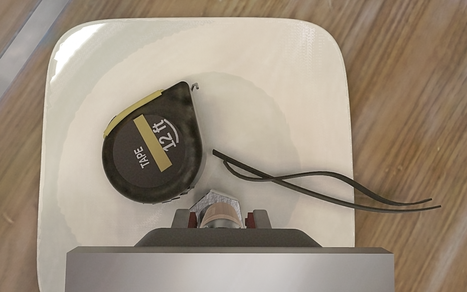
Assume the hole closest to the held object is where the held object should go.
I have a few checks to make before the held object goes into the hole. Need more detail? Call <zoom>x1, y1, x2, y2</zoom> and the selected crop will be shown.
<zoom>160, 160, 260, 260</zoom>
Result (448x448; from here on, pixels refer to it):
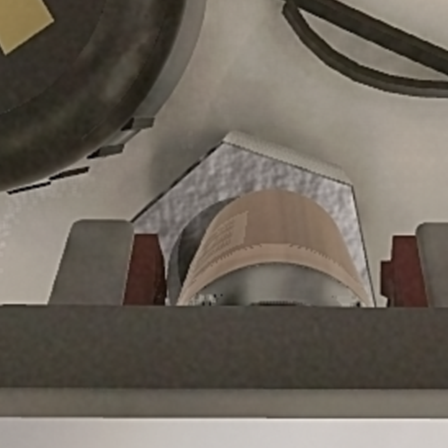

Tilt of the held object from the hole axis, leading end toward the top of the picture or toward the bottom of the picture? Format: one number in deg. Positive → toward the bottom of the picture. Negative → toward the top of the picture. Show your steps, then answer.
Leading end at x=273, y=262
20 mm back along its center line: x=273, y=292
If it were straight, that would be at x=271, y=288
The difference has a component of 4.0 px toward the bottom of the picture
At about 9.52 px/mm, that's 4.0 / 9.52 = 0.4 mm
Its back end leans asin(0.4 / 20) = 1° that way, so its leading end points toward the top of the picture
=> -1

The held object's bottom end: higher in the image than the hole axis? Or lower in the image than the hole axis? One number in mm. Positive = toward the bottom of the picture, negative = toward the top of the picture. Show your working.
Leading end at x=273, y=262, hole at x=248, y=278
Gap along the axis ≈ 9.2 mm
Pushed straight in, it lands at x=273, y=253
Its miss has a component of 25.3 px toward the top of the picture
Scale that way ≈ 7.94 px/mm
Offset = 25.3 / 7.94 = 3.2 mm
=> -3.2

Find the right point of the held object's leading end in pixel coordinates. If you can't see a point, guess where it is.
x=347, y=262

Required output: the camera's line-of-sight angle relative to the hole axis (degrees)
8°

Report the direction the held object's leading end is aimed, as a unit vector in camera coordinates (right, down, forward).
[-0.04, 0.08, 1.00]
